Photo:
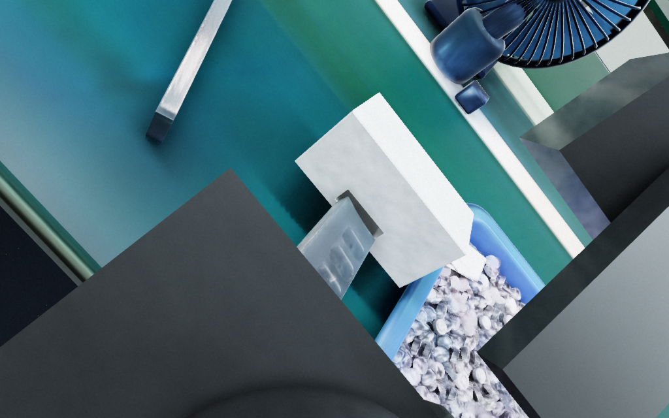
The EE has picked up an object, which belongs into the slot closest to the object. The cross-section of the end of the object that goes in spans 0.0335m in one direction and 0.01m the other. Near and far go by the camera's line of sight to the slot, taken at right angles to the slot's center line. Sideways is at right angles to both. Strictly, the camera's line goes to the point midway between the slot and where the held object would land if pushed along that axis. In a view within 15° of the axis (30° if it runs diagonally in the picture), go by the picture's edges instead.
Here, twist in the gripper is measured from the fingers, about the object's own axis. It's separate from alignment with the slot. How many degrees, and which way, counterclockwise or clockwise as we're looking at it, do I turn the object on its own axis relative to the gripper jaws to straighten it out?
8 degrees counterclockwise
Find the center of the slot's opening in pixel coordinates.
x=359, y=216
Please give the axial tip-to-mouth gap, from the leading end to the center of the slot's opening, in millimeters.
1.9 mm
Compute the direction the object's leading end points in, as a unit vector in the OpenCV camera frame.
[0.36, -0.42, 0.84]
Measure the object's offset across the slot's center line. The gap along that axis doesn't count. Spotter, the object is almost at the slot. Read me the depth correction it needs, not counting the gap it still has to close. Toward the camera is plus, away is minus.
+3.2 mm
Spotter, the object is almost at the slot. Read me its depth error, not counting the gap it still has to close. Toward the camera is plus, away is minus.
-3.2 mm
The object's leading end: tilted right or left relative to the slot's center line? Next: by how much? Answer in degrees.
0°
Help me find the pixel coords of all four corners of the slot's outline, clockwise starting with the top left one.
x=334, y=199, x=348, y=189, x=384, y=233, x=369, y=242
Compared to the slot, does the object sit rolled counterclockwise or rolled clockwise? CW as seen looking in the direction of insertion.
clockwise
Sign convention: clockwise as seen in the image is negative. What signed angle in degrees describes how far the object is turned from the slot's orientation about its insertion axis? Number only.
-8
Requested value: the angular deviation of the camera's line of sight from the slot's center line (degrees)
32°
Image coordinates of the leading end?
x=355, y=221
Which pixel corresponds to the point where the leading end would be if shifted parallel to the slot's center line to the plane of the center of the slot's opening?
x=356, y=219
